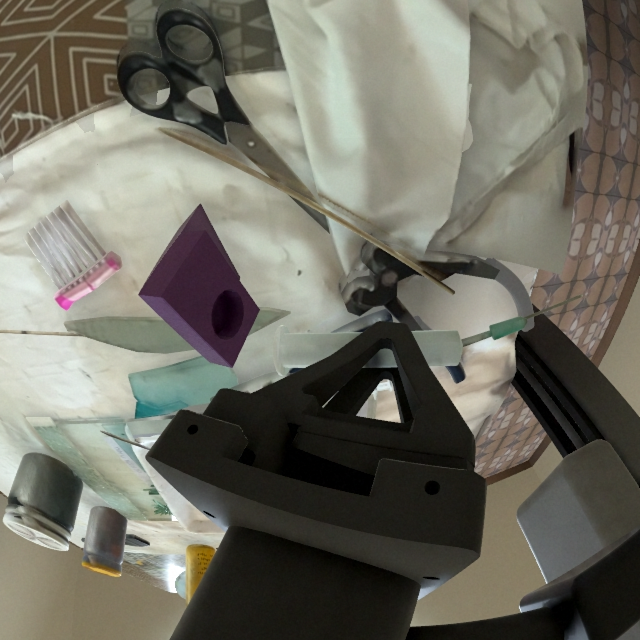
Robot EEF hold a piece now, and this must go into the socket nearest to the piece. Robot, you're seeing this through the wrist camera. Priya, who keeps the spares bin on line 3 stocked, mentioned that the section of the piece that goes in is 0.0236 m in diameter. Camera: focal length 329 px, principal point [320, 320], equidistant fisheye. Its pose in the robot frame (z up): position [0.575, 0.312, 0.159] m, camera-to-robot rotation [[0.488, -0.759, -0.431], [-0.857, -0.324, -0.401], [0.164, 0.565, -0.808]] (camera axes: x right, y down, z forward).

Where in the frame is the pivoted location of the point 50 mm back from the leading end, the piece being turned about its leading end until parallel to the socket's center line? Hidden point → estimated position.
[385, 368]
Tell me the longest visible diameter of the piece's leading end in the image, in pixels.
50 px
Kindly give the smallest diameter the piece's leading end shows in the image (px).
16 px
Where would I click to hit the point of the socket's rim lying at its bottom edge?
[224, 340]
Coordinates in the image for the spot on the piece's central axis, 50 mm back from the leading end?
[389, 349]
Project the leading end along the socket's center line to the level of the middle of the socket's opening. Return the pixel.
[234, 341]
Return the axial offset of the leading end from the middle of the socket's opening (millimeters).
28.2 mm
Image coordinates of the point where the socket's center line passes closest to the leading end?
[276, 321]
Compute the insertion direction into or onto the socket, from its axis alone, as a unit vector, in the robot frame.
[-0.53, 0.66, -0.54]
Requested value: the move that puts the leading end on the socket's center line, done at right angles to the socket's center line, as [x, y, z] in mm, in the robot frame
[12.8, 8.3, -2.5]
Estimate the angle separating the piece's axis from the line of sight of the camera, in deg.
71.2°
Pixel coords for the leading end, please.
[281, 350]
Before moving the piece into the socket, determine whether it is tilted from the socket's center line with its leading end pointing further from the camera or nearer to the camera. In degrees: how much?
Nearer, 10.8°
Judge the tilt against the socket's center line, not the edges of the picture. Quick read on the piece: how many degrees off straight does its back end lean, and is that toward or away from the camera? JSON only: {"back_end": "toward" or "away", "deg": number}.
{"back_end": "away", "deg": 10.8}
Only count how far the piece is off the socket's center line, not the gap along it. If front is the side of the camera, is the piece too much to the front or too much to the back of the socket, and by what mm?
Too much to the back, 8.5 mm.
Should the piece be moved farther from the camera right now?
No
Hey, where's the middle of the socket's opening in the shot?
[228, 314]
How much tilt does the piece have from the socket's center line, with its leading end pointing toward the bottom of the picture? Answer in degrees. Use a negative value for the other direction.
9.4
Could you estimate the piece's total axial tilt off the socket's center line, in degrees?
14.3°
